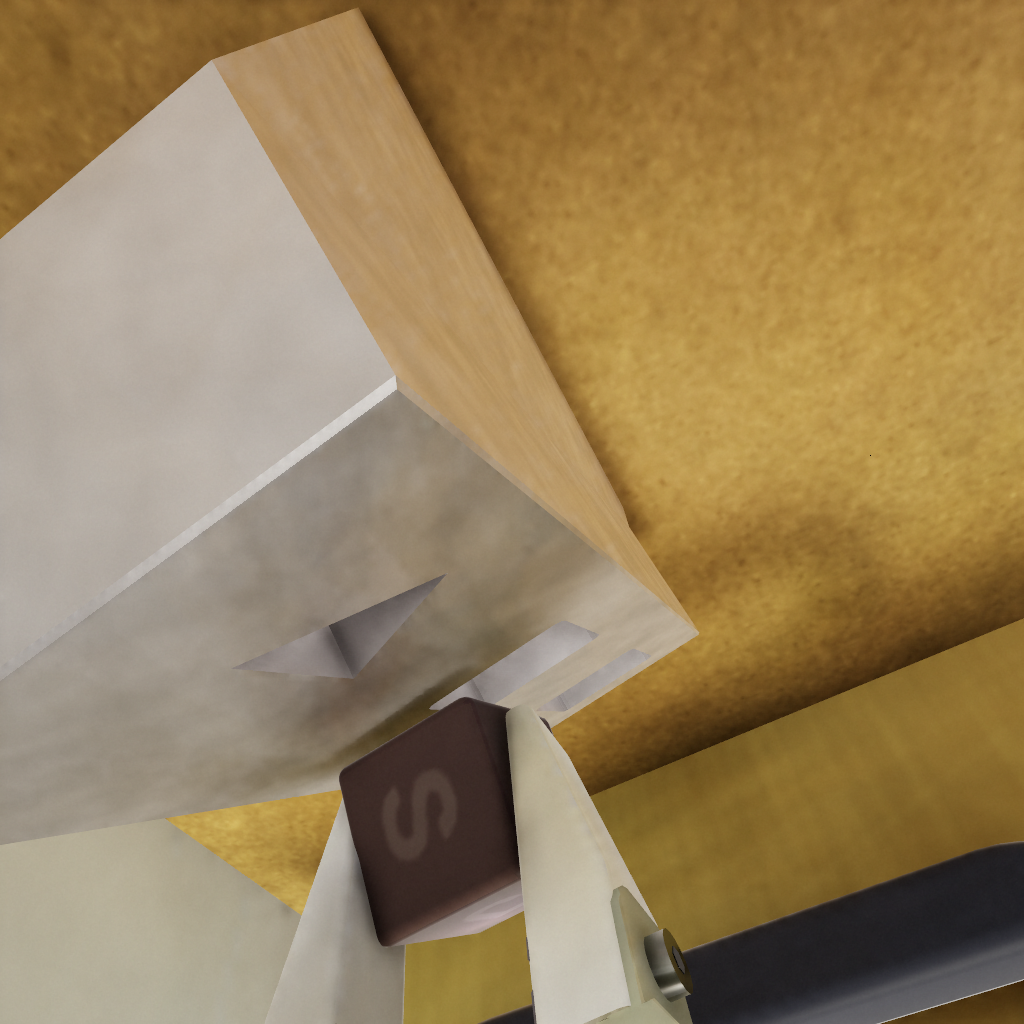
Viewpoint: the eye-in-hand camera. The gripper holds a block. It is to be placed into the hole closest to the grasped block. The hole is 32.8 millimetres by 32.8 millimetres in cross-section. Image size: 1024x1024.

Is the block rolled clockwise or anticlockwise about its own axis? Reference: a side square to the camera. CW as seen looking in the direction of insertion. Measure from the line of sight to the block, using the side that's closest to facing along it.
anticlockwise
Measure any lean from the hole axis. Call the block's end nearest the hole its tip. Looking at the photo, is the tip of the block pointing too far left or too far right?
It's pointing too far right.
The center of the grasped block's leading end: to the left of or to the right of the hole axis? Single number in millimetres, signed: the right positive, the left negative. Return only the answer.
-20.0
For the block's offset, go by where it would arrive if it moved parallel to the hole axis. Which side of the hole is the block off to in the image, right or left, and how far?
Left, 20.0 mm
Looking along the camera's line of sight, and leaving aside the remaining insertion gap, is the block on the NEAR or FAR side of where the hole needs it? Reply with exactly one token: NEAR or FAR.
NEAR
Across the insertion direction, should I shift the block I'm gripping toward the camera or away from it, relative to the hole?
I should shift it away from the camera.
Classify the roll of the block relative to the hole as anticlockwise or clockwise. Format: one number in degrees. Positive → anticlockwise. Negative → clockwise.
7
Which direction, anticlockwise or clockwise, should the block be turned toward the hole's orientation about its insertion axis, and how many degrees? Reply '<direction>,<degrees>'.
clockwise,7
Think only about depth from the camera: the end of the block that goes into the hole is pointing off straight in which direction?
Away from the camera
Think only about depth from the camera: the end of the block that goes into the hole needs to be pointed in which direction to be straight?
Toward the camera
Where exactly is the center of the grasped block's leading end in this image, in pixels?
[445, 741]
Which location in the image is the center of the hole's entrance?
[519, 669]
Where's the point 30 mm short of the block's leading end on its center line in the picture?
[495, 898]
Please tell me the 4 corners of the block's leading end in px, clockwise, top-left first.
[332, 770], [464, 690], [547, 714], [430, 781]
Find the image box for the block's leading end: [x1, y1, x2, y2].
[332, 690, 547, 781]
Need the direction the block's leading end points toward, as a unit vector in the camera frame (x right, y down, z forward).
[-0.33, -0.78, 0.53]
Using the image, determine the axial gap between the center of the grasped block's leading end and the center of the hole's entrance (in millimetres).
6.9 mm
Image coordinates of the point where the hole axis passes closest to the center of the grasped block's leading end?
[535, 698]
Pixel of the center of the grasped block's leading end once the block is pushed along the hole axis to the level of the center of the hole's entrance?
[430, 709]
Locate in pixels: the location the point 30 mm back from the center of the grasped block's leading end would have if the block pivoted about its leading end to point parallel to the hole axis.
[519, 888]
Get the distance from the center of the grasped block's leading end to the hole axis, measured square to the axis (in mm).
21.6 mm
